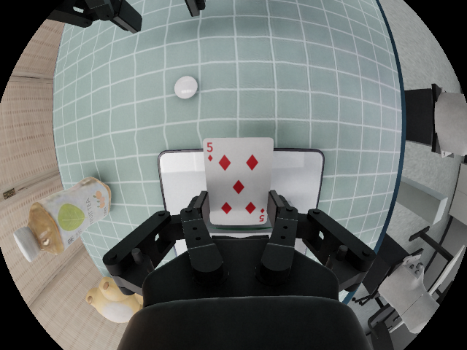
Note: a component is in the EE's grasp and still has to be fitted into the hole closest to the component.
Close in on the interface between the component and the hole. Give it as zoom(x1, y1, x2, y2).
zoom(170, 100, 320, 250)
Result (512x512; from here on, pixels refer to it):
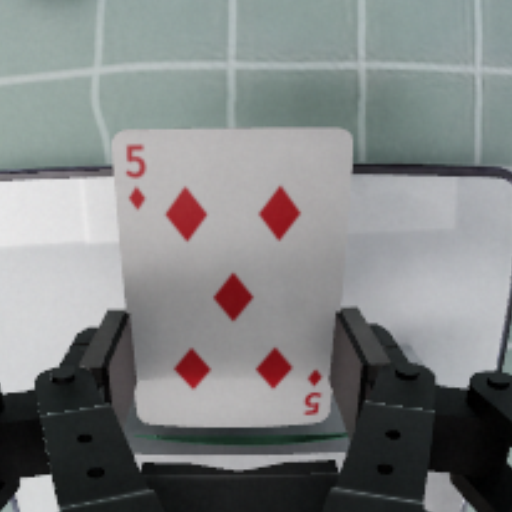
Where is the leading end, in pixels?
[233, 425]
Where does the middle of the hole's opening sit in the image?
[255, 440]
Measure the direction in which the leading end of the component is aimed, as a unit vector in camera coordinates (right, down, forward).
[0.01, 0.91, 0.40]
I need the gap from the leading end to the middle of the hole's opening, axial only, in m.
0.0041 m
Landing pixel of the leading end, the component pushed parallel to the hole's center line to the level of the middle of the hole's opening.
[233, 436]
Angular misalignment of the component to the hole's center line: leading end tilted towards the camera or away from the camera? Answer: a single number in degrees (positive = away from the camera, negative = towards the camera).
8
